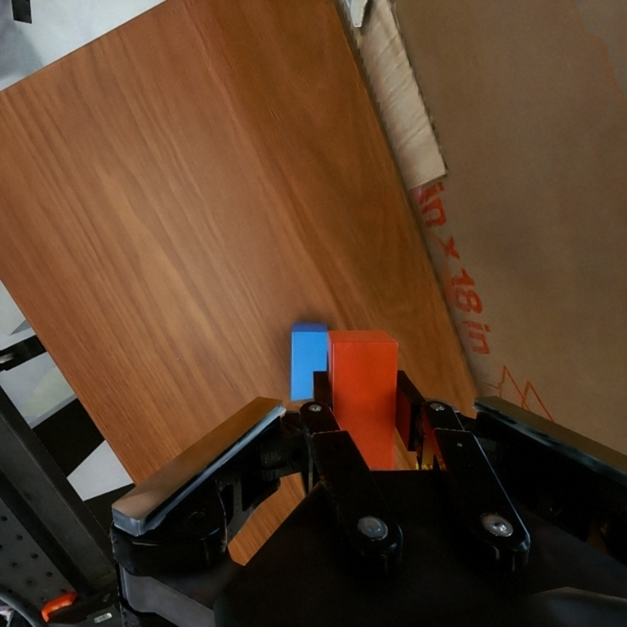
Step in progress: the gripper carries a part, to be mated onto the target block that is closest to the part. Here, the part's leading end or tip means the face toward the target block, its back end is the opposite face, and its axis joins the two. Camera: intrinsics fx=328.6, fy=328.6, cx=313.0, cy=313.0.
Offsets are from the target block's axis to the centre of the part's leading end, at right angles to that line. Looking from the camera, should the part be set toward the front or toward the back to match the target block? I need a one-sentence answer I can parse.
It should be set toward the back.
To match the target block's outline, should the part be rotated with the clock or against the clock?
with
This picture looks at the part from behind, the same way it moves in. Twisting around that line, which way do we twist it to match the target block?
Clockwise.
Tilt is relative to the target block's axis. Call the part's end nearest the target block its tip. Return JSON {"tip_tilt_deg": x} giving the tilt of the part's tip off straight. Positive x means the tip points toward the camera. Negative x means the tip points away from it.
{"tip_tilt_deg": -6}
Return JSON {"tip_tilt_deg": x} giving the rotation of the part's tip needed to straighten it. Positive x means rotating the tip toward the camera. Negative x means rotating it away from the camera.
{"tip_tilt_deg": 6}
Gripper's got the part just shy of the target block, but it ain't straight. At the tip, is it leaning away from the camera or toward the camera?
Away
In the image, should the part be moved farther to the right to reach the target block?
No
